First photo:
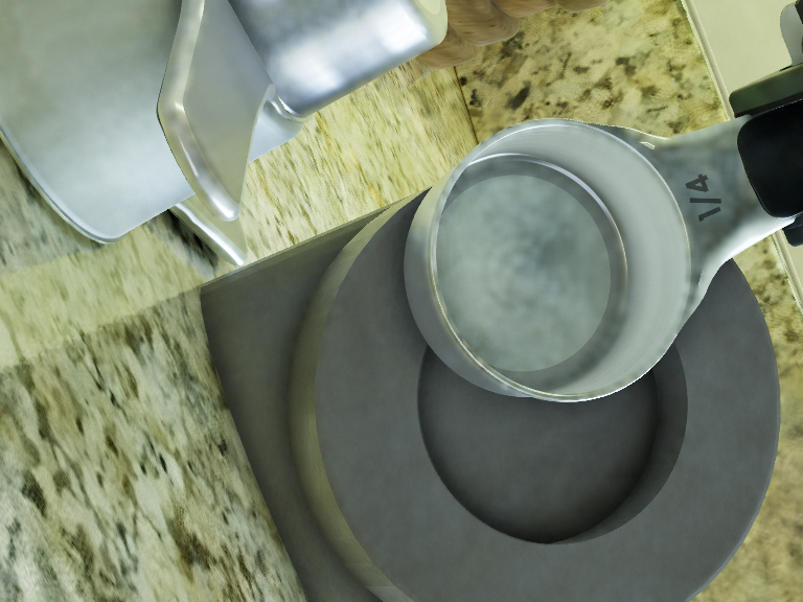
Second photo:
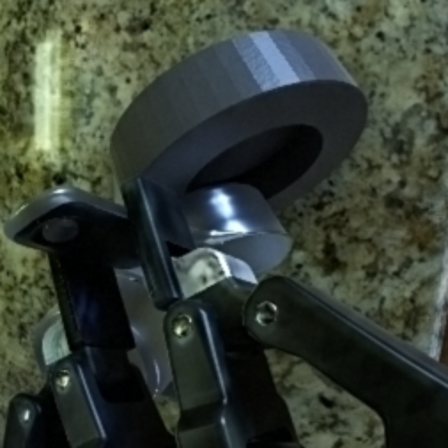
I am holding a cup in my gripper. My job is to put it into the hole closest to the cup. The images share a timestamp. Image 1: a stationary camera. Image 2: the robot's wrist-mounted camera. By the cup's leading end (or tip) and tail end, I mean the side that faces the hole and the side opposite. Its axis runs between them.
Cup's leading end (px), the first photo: (518, 273)
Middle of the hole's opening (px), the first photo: (554, 400)
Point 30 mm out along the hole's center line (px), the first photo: (602, 392)
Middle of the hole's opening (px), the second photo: (255, 174)
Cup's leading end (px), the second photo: (200, 219)
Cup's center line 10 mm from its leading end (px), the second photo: (209, 239)
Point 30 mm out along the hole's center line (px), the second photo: (288, 237)
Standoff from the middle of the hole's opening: 4.8 mm
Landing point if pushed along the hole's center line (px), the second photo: (196, 209)
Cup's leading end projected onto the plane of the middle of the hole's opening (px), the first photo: (511, 275)
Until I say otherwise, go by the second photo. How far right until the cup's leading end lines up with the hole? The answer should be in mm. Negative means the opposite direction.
+28.2
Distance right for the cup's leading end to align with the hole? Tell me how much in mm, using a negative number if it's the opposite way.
+28.2
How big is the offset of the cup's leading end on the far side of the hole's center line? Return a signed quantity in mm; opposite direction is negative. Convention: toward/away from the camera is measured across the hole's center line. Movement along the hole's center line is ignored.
+6.6
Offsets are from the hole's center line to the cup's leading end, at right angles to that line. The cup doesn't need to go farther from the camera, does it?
No, it doesn't.
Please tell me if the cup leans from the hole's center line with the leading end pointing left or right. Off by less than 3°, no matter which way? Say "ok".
ok
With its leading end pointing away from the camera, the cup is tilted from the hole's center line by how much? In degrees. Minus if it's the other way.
+3
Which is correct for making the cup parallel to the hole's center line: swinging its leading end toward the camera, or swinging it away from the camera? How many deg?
Toward, 3°
